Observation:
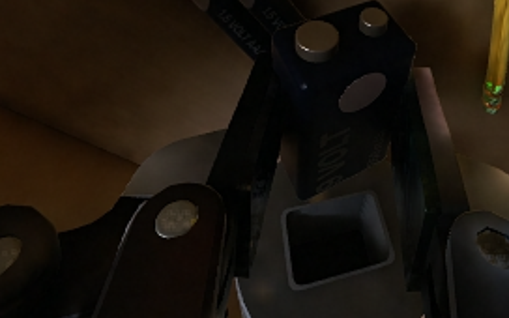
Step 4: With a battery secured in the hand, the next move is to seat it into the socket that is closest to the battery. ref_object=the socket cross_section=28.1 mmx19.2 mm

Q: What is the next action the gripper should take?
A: Roll the battery 14° clockwise, as seen from its tail end. Shift the battery 5.7 mm right and 8.1 mm toward the camera. Then guide it straight in.
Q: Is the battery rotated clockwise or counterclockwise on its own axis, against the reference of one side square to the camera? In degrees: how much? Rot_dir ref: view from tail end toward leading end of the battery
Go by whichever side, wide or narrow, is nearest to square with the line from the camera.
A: counterclockwise, 34°
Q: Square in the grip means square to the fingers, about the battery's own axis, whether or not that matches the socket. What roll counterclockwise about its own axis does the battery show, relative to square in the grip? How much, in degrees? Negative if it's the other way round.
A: 31
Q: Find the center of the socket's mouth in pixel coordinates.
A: [336, 235]
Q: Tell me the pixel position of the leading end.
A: [331, 153]
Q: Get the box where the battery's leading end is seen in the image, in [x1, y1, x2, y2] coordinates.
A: [274, 110, 388, 206]
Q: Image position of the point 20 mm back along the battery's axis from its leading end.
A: [336, 109]
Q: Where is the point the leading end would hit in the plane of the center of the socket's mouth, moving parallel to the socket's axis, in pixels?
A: [323, 203]
